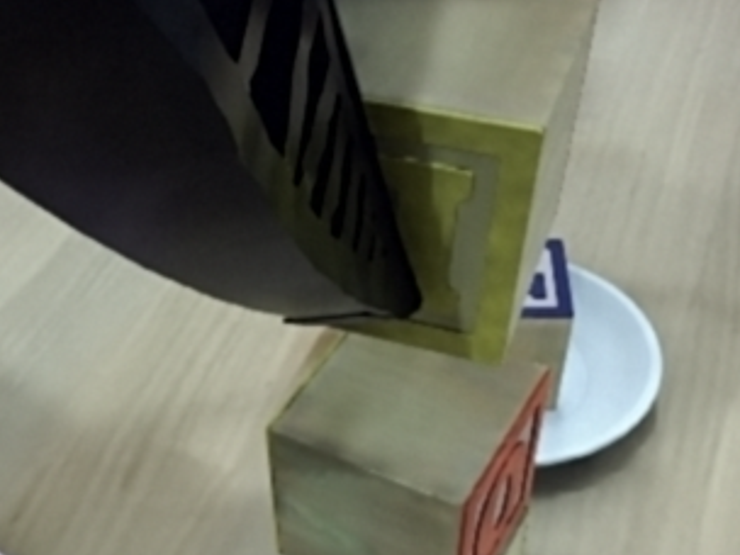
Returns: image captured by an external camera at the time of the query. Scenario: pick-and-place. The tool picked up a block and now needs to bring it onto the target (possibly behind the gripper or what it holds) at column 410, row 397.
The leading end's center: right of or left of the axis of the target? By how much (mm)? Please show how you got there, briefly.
Leading end at (413, 262), target at (410, 397)
Gap along the axis ≈ 22.9 mm
Pushed straight on, it lands at (407, 395)
Its miss has a component of 4.0 px left
Scale that way ≈ 7.26 px/mm
Offset = 4.0 / 7.26 = 0.6 mm
So: left, 0.6 mm

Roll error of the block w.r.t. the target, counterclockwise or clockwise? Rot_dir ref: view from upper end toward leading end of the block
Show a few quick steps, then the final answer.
Across its leading end, its midline runs from (302, 238) to (530, 287)
Matched to the target, that would run from (310, 228) to (524, 298)
So it's rolled about 10° counterclockwise
So: counterclockwise

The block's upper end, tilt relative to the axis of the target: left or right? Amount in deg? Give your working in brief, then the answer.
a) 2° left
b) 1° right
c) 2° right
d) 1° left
Leading end at (413, 262)
20 mm back along its center line: (426, 112)
If it were straight, that would be at (420, 112)
The difference has a component of 6.2 px right
At about 9.29 px/mm, that's 6.2 / 9.29 = 0.7 mm
Its upper end leans asin(0.7 / 20) = 2° that way, so its leading end points left
So: c

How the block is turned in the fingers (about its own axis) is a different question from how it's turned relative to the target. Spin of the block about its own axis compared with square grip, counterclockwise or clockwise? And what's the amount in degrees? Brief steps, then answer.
Across its leading end, its midline runs from (302, 238) to (530, 287)
Square in the fingers, that would run from (308, 230) to (526, 296)
So it's rolled about 7° counterclockwise
So: counterclockwise, 7°

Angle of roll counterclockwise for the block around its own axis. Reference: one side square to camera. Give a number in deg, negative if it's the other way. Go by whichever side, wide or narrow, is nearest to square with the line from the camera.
-13

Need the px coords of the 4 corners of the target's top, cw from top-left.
(363, 304), (554, 367), (468, 509), (262, 428)

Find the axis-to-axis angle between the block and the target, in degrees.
2°
